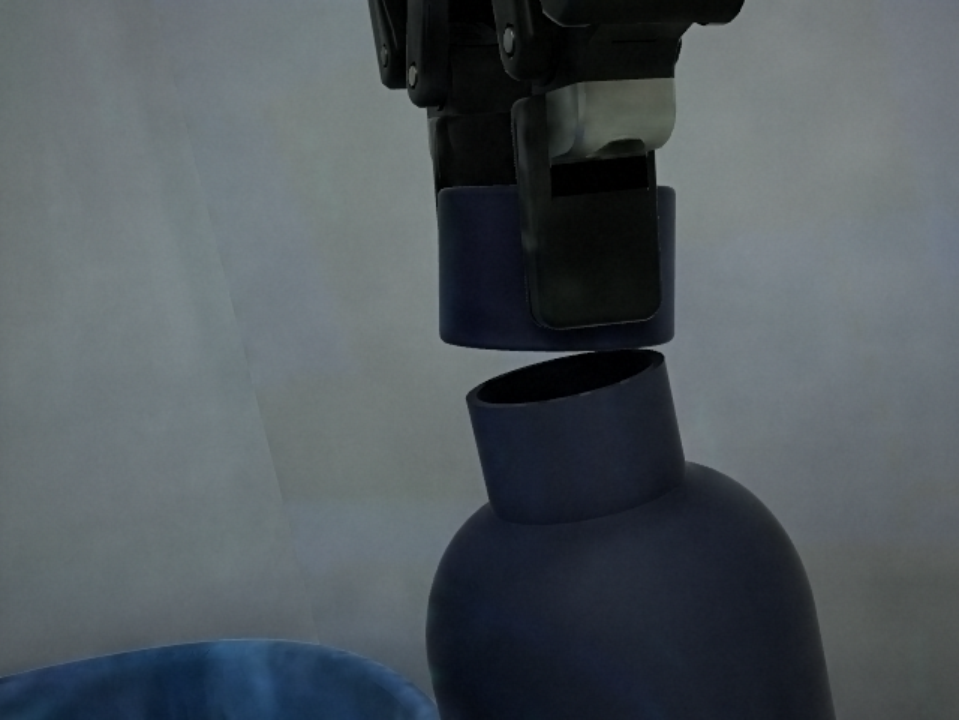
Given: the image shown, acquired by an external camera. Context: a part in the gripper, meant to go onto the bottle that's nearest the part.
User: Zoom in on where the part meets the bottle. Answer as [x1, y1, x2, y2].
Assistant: [370, 100, 790, 520]
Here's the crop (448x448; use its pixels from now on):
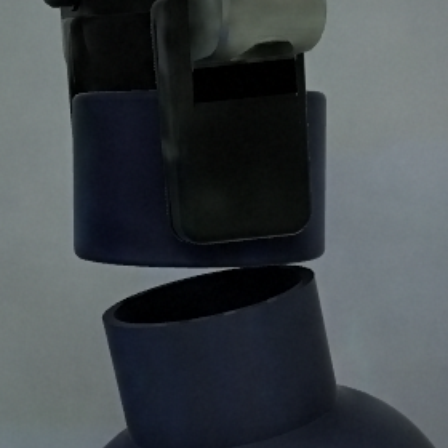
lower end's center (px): x=198, y=255
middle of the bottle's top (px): x=207, y=294
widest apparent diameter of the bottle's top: 217 px
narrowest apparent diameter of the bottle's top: 44 px
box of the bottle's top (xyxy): [102, 264, 314, 327]
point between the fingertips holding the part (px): x=186, y=237
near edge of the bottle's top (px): x=212, y=318
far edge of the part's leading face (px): x=194, y=244
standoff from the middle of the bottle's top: 6 mm
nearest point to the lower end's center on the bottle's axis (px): x=199, y=258
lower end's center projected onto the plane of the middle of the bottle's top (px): x=206, y=291
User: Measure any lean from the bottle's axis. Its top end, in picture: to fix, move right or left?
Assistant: left
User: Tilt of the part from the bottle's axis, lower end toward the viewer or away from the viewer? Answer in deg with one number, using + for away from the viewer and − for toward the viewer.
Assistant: -5
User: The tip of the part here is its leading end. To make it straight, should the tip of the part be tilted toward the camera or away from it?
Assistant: The tip should be tilted 5° away from the camera.
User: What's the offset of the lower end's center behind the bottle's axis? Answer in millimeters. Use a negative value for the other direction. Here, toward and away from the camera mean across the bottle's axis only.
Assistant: 3
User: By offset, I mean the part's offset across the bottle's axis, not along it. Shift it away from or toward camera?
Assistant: Toward
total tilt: 13 deg
